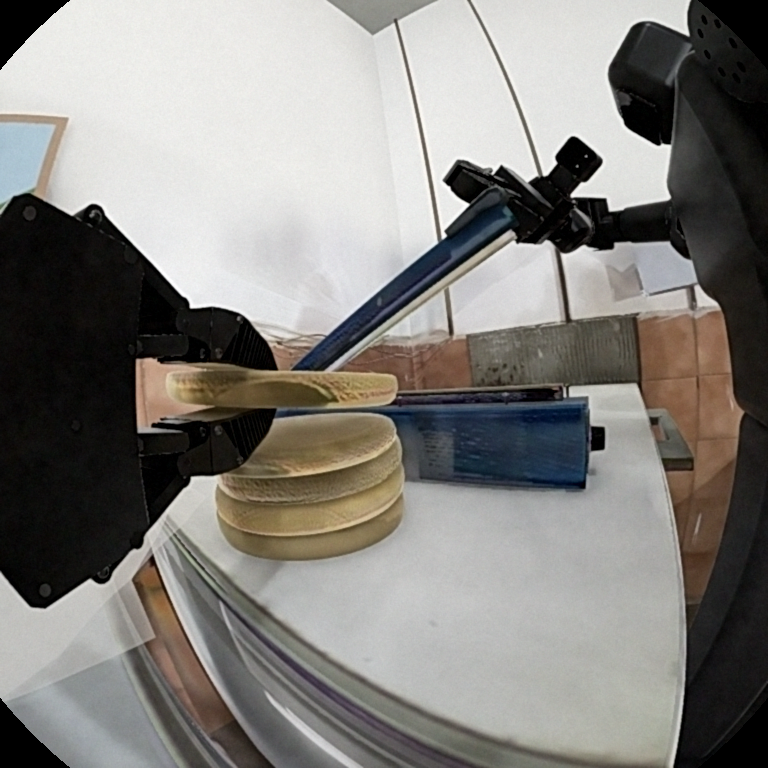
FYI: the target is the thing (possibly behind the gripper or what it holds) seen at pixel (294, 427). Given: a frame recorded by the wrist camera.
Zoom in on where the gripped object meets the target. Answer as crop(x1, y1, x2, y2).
crop(100, 240, 520, 660)
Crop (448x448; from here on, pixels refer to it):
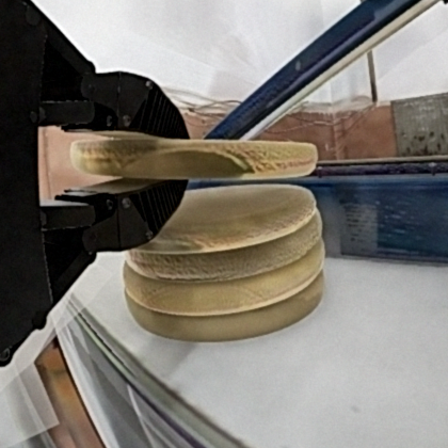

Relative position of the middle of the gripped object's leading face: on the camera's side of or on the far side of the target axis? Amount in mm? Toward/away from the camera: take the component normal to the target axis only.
Unclear from this view: somewhere between 40.0 mm to the camera's side and 20.0 mm to the camera's side. I'd look again from closer, or from another side.

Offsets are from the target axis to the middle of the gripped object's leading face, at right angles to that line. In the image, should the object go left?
No

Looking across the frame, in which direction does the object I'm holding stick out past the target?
To the left.

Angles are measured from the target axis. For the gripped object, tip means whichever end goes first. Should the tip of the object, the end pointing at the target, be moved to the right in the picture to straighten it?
Yes

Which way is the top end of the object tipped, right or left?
It's tipped right.
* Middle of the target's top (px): (207, 200)
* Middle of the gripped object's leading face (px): (190, 169)
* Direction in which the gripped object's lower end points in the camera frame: [-0.02, 1.00, 0.01]
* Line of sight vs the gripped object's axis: 87 degrees
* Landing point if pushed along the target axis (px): (195, 209)
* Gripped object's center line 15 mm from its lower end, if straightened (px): (187, 145)
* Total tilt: 7 degrees
